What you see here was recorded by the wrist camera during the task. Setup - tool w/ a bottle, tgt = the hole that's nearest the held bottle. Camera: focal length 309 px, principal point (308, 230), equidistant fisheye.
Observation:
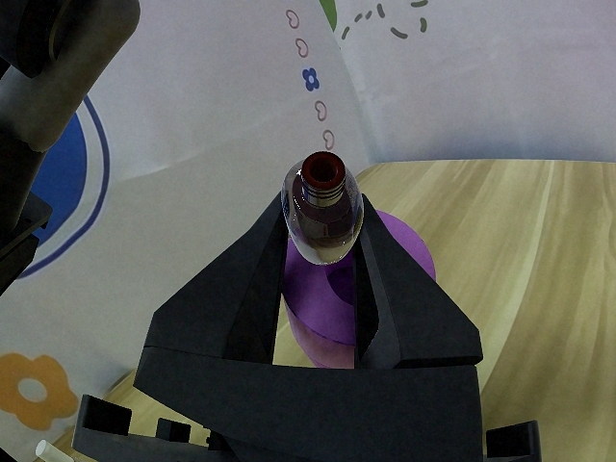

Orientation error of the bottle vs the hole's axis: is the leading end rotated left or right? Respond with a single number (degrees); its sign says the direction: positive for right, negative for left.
-3
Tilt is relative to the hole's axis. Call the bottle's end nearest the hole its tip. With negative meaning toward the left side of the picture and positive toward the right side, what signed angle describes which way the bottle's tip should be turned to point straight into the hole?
+3°
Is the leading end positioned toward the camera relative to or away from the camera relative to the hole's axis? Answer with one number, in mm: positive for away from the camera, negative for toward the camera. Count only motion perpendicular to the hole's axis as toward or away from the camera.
+12.5
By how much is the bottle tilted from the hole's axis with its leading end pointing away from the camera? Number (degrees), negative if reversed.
+18
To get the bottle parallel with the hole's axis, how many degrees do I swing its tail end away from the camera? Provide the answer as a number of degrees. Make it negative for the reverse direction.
+18
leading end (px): (321, 229)
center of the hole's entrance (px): (359, 267)
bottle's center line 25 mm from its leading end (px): (321, 207)
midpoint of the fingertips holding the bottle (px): (322, 201)
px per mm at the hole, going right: 2.4
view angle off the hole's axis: 30°
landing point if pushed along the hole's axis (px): (320, 238)
